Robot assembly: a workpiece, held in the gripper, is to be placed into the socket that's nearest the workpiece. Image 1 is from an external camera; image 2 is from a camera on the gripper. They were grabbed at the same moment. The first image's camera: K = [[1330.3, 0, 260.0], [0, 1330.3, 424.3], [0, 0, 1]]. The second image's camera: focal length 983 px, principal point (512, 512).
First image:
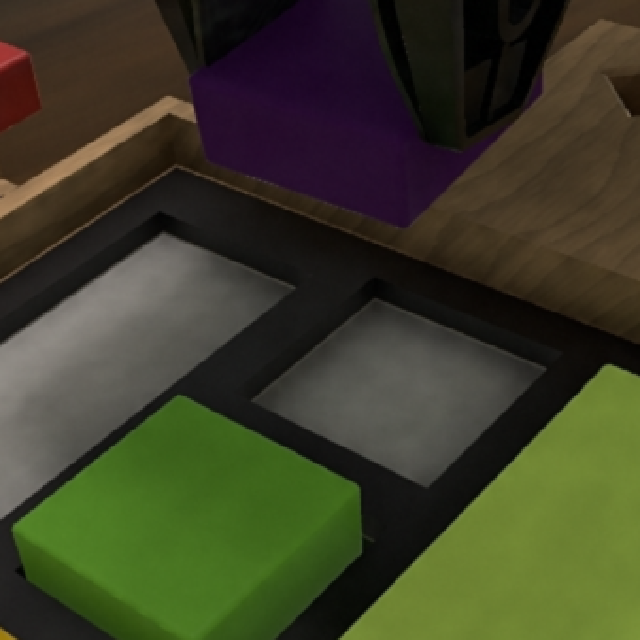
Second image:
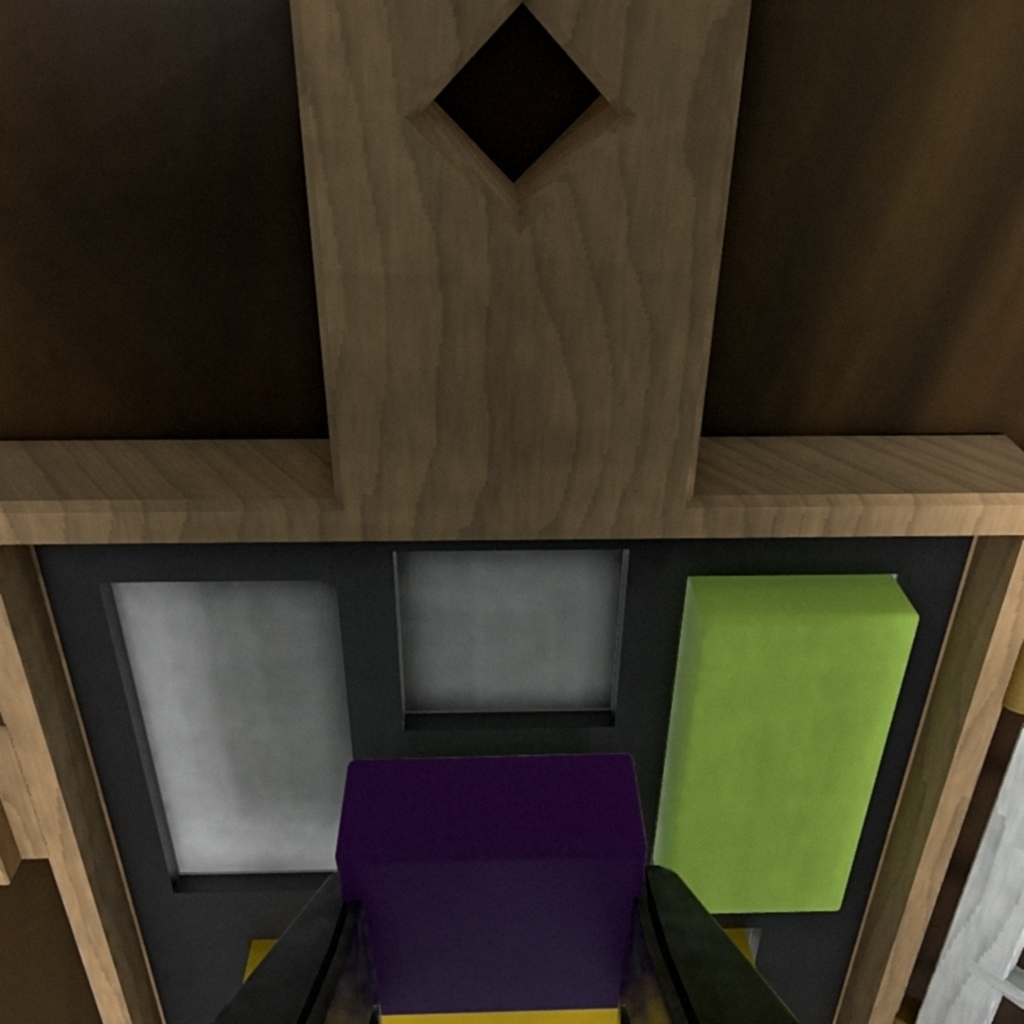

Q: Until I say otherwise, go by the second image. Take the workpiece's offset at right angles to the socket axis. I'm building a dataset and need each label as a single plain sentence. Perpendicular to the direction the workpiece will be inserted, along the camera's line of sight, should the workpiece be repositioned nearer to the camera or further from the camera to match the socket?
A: It should be repositioned further from the camera.
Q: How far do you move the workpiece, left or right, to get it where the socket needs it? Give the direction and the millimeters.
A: 2.9 mm right
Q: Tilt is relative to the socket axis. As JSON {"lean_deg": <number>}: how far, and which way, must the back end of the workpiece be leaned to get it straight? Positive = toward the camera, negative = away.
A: {"lean_deg": 6}
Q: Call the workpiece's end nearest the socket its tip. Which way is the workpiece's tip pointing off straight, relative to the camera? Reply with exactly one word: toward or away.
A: toward
